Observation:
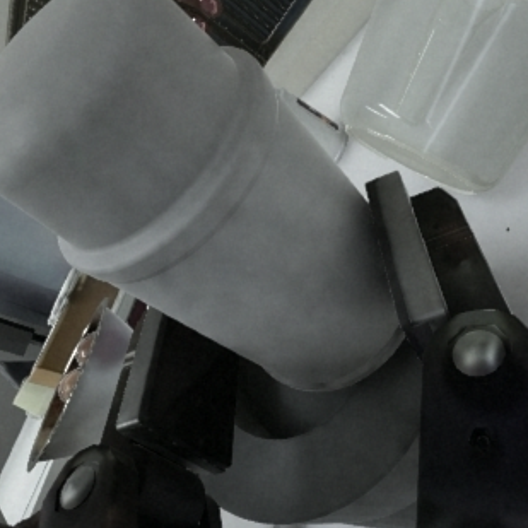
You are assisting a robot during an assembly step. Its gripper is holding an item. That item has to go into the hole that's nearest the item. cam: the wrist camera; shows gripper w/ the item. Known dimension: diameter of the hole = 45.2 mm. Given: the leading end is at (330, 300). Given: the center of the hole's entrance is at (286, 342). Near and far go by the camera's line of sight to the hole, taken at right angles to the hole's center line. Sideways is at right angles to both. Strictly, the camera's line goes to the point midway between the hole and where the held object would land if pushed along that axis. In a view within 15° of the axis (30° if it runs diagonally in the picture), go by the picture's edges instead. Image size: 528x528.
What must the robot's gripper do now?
Shift the item 14.5 mm down in the image and 5.2 mm farther from the camera. Then slide it straight in.
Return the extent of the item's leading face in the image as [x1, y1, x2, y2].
[255, 220, 420, 392]
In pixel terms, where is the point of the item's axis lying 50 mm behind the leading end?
(169, 166)
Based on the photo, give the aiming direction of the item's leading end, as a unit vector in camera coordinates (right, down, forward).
[0.46, 0.40, 0.79]
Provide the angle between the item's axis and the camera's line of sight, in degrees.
37°
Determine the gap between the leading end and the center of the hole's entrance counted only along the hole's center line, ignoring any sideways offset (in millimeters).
2.0 mm
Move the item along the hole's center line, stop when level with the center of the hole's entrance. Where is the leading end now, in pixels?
(334, 303)
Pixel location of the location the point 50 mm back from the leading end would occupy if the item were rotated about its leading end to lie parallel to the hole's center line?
(170, 163)
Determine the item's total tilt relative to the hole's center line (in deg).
1°
